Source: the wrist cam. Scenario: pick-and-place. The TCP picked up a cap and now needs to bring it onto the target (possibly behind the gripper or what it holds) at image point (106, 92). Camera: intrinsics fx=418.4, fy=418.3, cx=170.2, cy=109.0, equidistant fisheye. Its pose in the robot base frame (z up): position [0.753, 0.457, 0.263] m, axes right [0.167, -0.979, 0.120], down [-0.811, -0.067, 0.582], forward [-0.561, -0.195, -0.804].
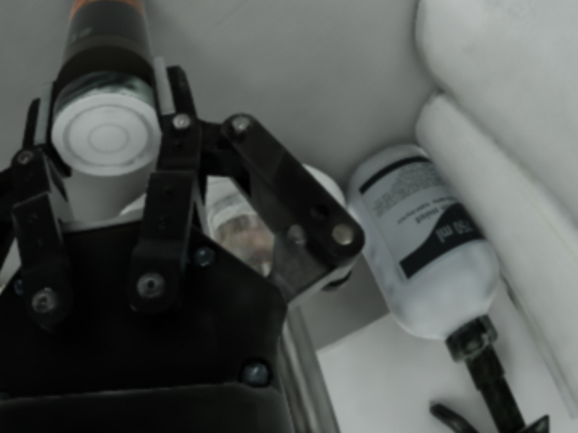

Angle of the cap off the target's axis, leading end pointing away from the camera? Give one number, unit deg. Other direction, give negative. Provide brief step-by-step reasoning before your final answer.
If it were straight, the cap would be seen about 36° from end-on
It's seen about 42° from end-on
Its rear end leans 42 - 36 = 6° further from the camera, so its leading end points nearer to the camera
Final answer: -6
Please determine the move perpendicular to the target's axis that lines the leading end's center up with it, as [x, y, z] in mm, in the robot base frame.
[4.8, 0.5, 0.0]
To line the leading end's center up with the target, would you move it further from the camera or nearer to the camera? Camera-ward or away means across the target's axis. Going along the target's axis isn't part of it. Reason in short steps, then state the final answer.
Leading end at (107, 115), target at (106, 92)
Gap along the axis ≈ 8.1 mm
Pushed straight on, it lands at (107, 102)
Its miss has a component of 10.3 px further from the camera
Scale that way ≈ 2.14 px/mm
Offset = 10.3 / 2.14 = 4.8 mm
Final answer: nearer
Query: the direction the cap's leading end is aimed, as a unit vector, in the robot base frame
[0.09, 0.04, -0.99]
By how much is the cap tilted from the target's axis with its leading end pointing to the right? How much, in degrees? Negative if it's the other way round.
-2
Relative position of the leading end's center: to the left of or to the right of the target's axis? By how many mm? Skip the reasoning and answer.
right, 0.2 mm
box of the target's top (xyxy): [55, 46, 158, 133]
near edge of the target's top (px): (107, 45)
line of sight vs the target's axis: 33°
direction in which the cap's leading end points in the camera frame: [-0.15, -0.66, 0.74]
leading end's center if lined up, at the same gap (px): (106, 104)
